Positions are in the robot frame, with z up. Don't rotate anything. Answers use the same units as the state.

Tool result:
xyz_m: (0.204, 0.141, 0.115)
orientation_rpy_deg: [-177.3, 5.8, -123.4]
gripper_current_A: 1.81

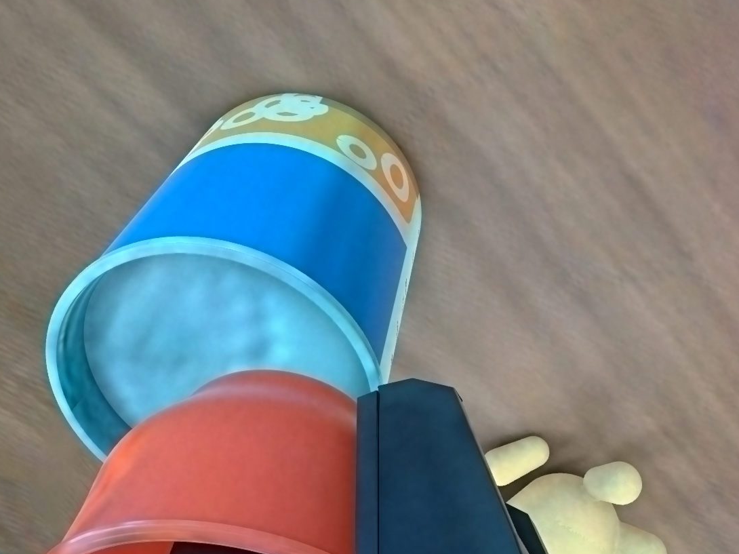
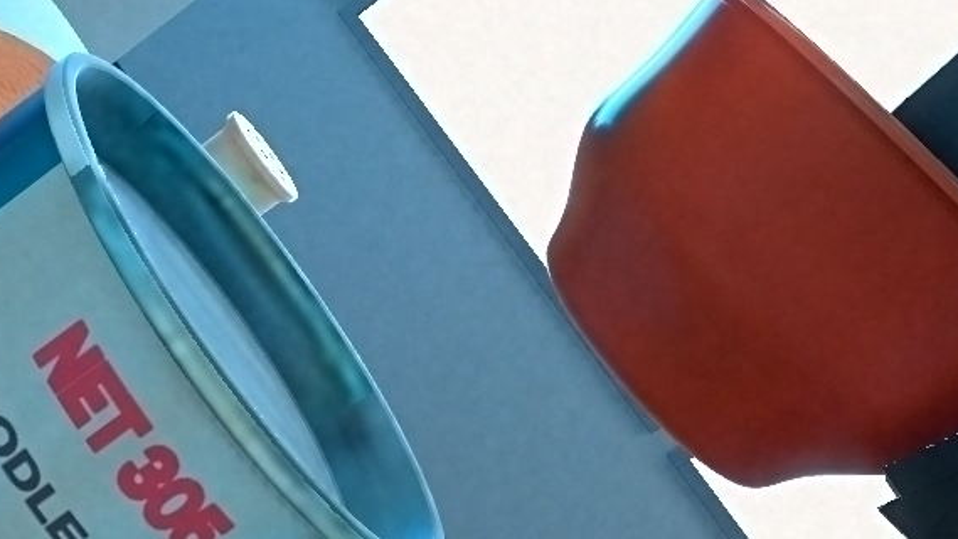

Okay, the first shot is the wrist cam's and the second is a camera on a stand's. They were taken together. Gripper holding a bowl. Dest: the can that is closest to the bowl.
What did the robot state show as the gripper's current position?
(0.204, 0.141, 0.115)

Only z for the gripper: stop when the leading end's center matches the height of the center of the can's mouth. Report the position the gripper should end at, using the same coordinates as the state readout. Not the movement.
(0.204, 0.141, 0.088)
